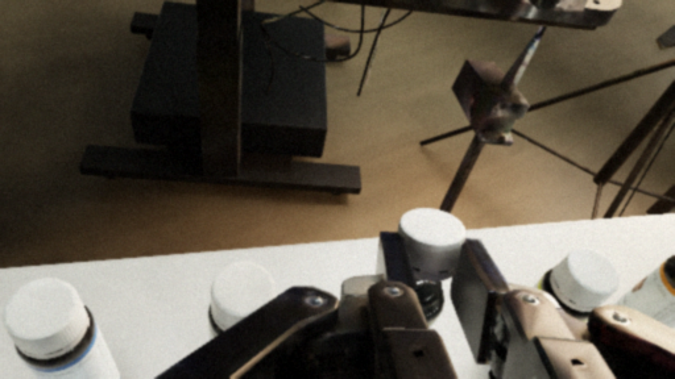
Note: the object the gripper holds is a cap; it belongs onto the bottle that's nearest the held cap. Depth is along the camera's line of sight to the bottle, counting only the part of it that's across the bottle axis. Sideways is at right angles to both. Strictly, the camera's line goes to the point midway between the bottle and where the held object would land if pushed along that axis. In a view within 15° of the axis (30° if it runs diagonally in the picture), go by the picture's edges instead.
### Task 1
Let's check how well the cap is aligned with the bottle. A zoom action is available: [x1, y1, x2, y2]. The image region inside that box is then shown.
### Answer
[330, 180, 500, 350]
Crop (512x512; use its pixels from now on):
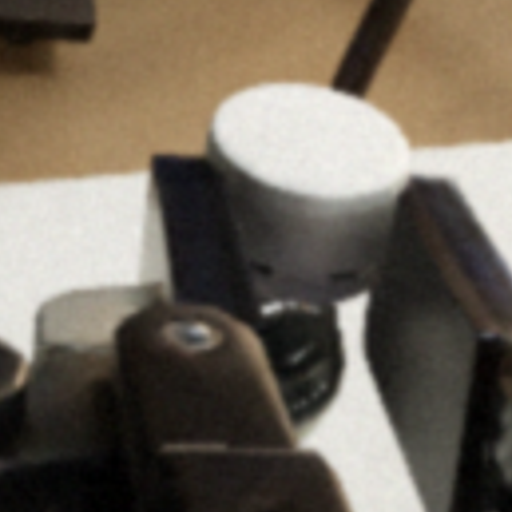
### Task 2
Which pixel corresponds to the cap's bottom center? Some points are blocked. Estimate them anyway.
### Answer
(289, 240)
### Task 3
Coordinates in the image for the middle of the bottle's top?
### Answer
(275, 309)
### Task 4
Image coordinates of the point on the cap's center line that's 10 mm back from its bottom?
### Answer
(304, 165)
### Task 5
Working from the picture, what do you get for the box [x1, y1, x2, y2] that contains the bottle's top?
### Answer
[211, 251, 338, 370]
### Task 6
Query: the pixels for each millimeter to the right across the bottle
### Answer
8.4
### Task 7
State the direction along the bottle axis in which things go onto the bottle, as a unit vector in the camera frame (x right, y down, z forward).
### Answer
[-0.16, 0.62, 0.77]
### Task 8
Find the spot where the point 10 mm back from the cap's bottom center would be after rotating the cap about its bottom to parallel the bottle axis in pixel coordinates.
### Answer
(317, 190)
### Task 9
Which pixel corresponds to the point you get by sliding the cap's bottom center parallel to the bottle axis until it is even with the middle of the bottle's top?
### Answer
(232, 345)
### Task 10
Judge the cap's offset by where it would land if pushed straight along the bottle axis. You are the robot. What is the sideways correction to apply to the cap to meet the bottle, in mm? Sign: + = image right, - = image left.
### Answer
+2.4 mm
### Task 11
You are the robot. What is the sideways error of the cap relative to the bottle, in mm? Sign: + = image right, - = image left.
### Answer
-2.4 mm
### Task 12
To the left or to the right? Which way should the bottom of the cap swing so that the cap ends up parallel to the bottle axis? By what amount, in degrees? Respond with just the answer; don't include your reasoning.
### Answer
left, 14 degrees
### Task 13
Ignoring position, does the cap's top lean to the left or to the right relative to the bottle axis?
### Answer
left
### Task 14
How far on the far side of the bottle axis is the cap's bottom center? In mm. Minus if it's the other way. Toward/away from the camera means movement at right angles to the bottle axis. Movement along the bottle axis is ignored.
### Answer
-7.6
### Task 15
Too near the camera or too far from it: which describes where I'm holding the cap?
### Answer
Too near the camera.
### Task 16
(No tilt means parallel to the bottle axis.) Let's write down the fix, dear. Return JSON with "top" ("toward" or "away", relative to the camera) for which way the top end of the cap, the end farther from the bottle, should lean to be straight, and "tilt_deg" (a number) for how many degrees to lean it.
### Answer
{"top": "toward", "tilt_deg": 15}
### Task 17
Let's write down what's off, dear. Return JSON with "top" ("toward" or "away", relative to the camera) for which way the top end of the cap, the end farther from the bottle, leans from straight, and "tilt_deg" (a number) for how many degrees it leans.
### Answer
{"top": "away", "tilt_deg": 15}
